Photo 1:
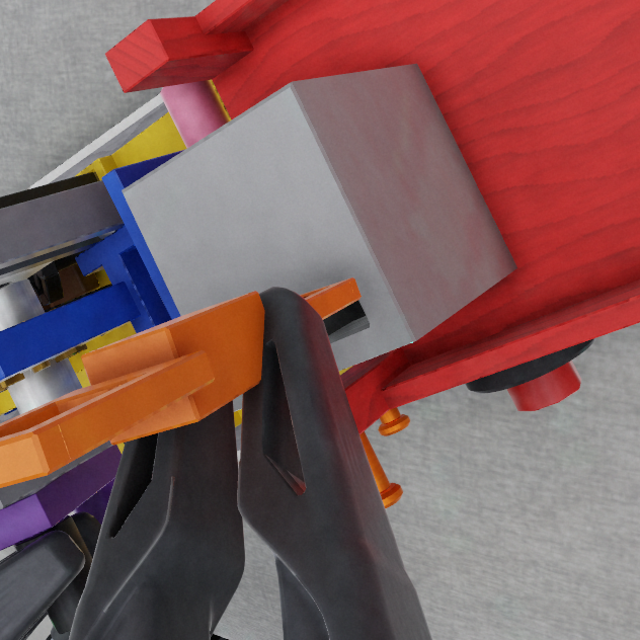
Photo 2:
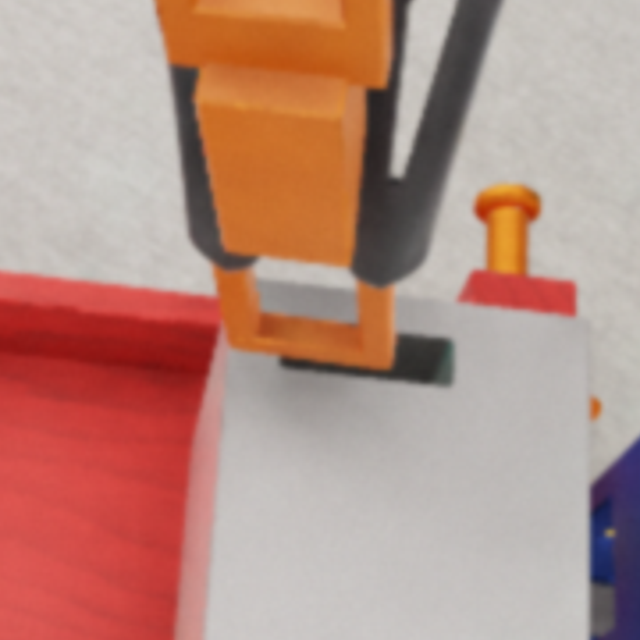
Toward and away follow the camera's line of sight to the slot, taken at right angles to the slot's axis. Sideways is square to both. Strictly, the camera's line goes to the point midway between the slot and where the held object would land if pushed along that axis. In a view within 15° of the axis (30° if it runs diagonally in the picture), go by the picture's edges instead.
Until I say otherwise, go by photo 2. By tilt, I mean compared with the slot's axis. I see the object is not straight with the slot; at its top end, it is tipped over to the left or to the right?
It is tipped to the left.

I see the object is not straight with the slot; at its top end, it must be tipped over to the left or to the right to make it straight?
It must be tipped to the right.

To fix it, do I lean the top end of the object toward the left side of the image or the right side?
Right side

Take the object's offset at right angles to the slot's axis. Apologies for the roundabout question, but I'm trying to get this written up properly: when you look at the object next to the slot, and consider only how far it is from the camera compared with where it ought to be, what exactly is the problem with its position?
It's too close to the camera

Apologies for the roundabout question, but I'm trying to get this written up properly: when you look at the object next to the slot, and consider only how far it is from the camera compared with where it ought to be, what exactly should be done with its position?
Move it farther from the camera

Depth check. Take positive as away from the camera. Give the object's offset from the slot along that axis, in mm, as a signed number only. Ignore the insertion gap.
-6

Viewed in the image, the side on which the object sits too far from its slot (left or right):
Left

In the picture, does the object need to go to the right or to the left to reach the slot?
It needs to go to the right.

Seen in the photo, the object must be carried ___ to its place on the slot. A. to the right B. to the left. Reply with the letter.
A

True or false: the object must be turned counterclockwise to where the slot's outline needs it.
True

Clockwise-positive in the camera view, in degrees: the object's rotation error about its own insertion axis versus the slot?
6.2°

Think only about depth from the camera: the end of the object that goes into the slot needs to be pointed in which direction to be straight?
Toward the camera

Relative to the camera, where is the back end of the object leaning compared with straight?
Toward the camera

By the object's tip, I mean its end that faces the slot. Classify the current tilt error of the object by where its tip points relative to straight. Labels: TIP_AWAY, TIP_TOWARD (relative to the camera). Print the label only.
TIP_AWAY
